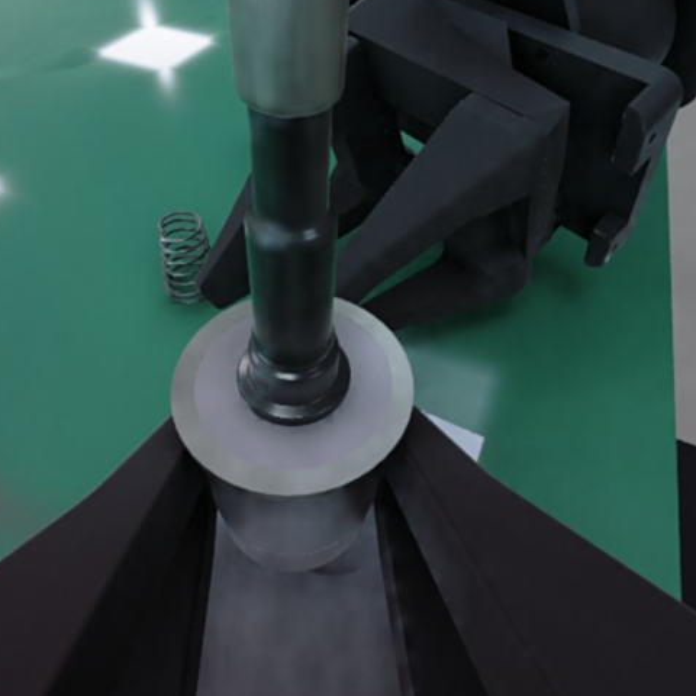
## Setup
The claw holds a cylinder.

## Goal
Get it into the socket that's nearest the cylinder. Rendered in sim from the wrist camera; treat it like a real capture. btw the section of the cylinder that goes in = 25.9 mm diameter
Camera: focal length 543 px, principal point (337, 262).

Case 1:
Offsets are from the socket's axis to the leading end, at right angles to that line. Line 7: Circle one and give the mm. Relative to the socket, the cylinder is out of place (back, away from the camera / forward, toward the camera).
Forward, toward the camera, 5.6 mm

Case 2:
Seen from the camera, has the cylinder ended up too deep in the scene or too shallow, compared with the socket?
Too shallow

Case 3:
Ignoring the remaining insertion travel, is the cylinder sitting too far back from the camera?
No.

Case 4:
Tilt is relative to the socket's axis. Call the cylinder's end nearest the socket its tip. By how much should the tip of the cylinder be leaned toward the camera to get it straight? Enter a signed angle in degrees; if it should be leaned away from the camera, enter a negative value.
-2°

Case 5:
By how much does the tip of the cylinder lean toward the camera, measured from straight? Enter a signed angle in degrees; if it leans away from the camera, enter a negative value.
2°

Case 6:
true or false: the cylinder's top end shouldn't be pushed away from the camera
true

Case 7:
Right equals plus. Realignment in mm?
6.3 mm

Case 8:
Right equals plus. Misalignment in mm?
-6.3 mm

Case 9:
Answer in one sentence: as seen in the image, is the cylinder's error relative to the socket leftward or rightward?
Its error is leftward.
